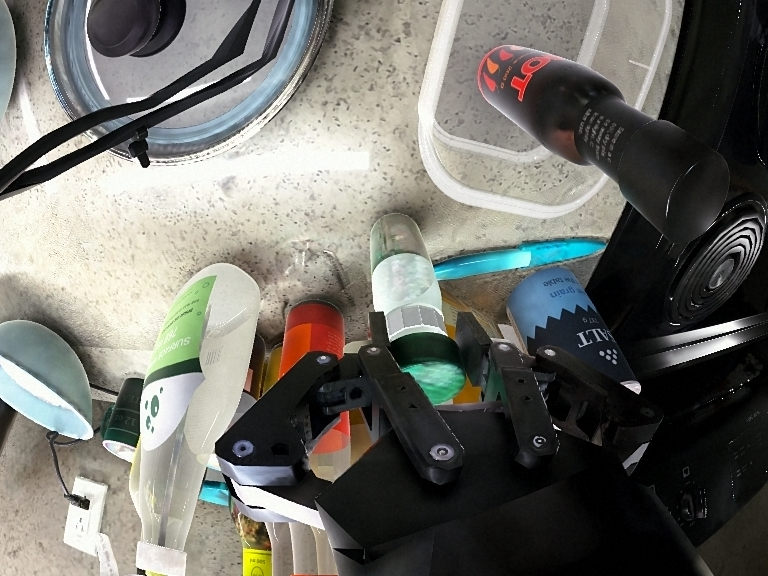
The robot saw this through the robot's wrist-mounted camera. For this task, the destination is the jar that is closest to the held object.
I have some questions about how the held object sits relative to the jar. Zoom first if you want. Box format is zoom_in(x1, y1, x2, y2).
zoom_in(340, 270, 470, 400)
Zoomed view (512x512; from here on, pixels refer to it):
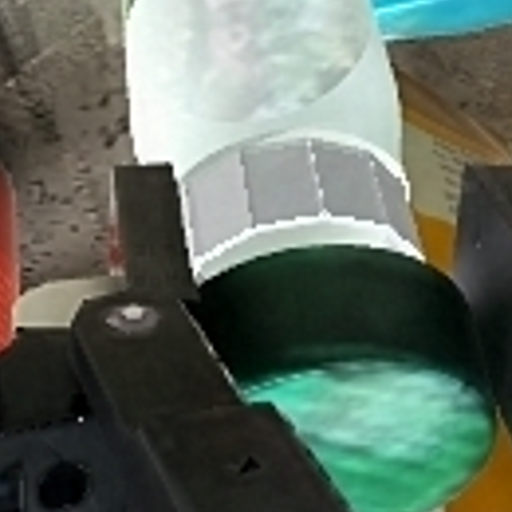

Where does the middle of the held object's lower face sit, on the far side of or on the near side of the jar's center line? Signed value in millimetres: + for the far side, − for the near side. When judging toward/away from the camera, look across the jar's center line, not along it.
-7.8
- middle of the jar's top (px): [300, 299]
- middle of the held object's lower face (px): [313, 349]
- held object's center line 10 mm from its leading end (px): [324, 413]
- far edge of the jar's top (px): [313, 369]
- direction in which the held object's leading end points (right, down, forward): [-0.07, -0.65, 0.76]
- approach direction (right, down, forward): [-0.09, -0.68, 0.73]
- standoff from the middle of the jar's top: 13.9 mm
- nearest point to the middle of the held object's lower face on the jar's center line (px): [315, 382]
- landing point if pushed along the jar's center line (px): [297, 265]
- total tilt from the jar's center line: 3 degrees
